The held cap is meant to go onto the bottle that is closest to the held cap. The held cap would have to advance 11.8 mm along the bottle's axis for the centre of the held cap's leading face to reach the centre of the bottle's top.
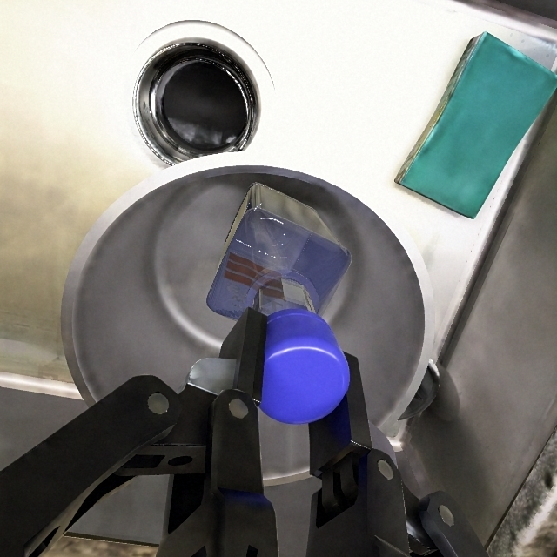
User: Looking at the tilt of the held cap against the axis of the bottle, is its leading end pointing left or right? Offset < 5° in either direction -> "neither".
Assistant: neither
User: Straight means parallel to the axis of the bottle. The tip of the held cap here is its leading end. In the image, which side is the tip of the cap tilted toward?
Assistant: Left
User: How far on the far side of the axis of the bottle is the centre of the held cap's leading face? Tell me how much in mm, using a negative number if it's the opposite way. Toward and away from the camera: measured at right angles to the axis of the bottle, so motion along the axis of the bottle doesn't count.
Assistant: +2.7
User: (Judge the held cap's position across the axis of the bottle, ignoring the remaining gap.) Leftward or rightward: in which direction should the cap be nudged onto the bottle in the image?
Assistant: Leftward
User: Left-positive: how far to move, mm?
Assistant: 1.0 mm
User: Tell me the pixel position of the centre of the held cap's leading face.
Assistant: (291, 349)
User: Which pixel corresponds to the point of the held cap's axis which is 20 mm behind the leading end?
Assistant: (300, 382)
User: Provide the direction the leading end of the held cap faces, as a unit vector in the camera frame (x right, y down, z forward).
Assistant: [-0.11, -0.32, 0.94]
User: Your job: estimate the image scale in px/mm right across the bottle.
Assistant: 2.6
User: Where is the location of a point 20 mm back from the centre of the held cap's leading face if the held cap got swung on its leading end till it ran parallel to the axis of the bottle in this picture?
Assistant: (296, 382)
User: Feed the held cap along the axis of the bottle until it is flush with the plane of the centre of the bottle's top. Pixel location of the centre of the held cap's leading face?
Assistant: (288, 334)
